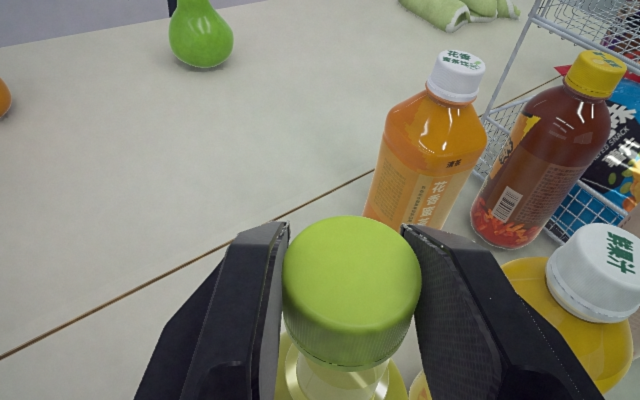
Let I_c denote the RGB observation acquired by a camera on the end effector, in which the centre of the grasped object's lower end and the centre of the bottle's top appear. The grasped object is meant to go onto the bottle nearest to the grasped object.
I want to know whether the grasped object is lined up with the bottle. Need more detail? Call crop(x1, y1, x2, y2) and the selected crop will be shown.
crop(200, 200, 400, 400)
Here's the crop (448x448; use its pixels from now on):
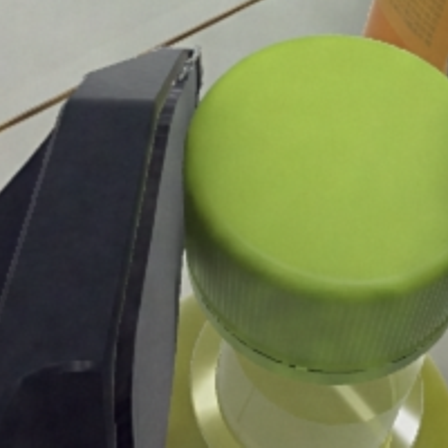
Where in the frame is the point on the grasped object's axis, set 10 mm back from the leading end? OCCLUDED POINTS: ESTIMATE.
(333, 194)
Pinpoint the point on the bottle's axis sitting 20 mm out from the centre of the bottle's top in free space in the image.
(357, 236)
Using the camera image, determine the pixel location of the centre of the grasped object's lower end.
(325, 246)
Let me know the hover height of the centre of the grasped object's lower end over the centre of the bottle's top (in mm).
20.2
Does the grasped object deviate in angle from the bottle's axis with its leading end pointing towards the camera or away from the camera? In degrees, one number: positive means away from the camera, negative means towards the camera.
3
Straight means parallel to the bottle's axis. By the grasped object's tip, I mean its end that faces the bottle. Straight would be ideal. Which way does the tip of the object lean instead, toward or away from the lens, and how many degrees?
Away from the lens, 3°
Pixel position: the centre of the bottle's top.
(328, 322)
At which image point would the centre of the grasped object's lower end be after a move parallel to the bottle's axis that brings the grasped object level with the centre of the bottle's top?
(299, 332)
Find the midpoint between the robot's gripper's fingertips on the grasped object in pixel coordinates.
(325, 57)
